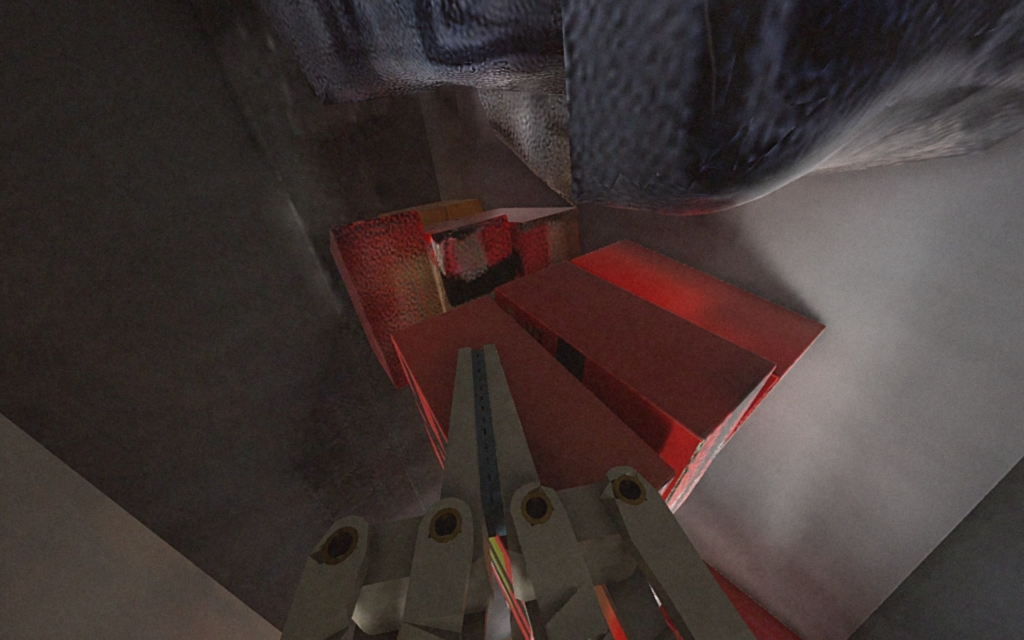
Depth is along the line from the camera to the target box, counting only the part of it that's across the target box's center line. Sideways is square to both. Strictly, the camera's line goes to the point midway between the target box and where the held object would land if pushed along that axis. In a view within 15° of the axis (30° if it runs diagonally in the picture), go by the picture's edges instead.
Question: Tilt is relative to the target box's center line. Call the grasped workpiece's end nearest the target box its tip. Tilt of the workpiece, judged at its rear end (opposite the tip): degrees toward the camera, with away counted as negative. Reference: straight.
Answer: -3°

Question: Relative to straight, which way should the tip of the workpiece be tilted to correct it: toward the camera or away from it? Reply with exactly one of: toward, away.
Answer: away

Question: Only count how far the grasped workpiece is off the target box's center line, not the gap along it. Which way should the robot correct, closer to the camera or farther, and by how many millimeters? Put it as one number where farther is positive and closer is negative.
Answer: -5.9 mm

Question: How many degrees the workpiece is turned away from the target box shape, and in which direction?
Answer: 2° clockwise

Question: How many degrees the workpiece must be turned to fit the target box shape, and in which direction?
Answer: 2° counterclockwise

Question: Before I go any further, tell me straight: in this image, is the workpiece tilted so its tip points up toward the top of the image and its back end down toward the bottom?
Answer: No

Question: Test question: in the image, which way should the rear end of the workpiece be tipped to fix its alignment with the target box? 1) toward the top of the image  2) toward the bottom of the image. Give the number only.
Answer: 2
